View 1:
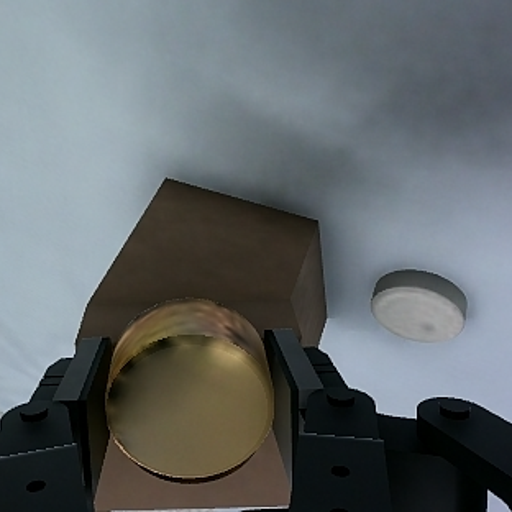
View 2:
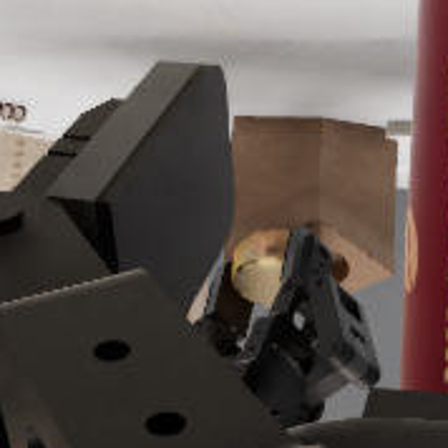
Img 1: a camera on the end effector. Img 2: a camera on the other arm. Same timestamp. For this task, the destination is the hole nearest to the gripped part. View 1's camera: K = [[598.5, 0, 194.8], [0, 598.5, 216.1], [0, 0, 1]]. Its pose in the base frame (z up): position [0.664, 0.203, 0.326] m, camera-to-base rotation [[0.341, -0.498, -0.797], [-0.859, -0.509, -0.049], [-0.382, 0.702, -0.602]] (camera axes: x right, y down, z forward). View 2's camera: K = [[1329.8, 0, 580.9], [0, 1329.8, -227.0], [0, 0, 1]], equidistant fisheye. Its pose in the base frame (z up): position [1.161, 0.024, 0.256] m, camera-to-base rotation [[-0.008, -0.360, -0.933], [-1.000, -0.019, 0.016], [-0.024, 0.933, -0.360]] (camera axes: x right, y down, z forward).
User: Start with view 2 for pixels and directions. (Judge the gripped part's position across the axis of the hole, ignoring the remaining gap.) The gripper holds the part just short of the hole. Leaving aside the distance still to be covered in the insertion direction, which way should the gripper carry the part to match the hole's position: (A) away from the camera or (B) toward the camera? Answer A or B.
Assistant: A

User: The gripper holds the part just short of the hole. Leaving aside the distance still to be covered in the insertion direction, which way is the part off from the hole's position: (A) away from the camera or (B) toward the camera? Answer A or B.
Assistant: B

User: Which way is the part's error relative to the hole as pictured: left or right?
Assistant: Left

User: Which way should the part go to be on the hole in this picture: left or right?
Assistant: right

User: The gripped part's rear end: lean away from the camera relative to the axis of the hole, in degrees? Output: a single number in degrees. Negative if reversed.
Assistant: -3

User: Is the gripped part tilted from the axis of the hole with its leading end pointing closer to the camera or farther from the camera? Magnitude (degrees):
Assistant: Farther, 3°
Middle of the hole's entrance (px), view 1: (190, 429)
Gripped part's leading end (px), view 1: (189, 367)
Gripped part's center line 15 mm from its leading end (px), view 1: (190, 402)
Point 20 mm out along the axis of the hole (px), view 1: (190, 484)
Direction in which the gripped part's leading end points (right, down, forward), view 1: [-0.02, -0.33, 0.94]
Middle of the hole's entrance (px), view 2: (308, 268)
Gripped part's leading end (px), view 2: (275, 253)
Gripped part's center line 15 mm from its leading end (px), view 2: (274, 278)
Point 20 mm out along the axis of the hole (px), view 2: (307, 301)
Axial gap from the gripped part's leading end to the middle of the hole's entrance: 5.5 mm
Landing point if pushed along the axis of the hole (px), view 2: (275, 244)
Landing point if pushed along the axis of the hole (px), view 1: (189, 355)
